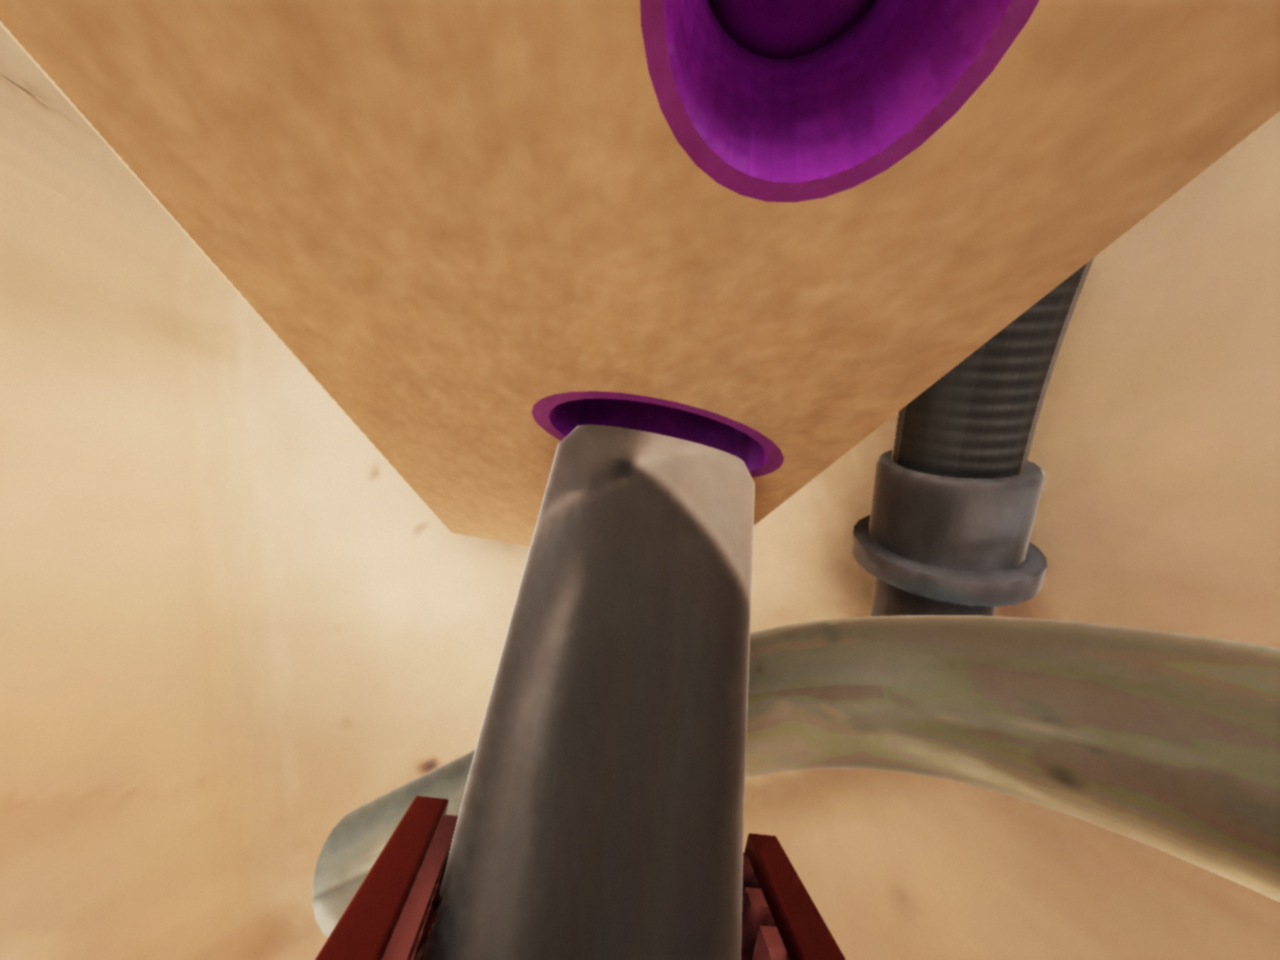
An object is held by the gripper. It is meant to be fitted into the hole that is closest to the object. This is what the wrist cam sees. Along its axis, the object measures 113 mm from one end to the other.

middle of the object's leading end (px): (661, 445)
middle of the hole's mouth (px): (660, 441)
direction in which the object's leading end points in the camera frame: [0.15, -0.93, 0.32]
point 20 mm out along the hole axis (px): (644, 557)
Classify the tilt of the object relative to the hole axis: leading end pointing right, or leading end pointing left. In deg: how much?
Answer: right, 1°
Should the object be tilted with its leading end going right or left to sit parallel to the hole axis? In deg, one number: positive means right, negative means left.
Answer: -1
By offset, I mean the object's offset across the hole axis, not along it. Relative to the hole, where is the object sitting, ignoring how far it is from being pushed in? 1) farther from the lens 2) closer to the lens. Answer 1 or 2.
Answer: 2
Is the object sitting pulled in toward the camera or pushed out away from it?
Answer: Pulled in toward the camera, 3.0 mm.
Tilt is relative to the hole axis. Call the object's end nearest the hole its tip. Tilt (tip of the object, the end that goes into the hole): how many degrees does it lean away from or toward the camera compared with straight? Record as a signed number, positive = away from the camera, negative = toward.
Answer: -7°
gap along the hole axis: 2.7 mm
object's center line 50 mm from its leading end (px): (603, 833)
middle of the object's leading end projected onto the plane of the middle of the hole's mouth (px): (663, 431)
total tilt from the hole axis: 7°
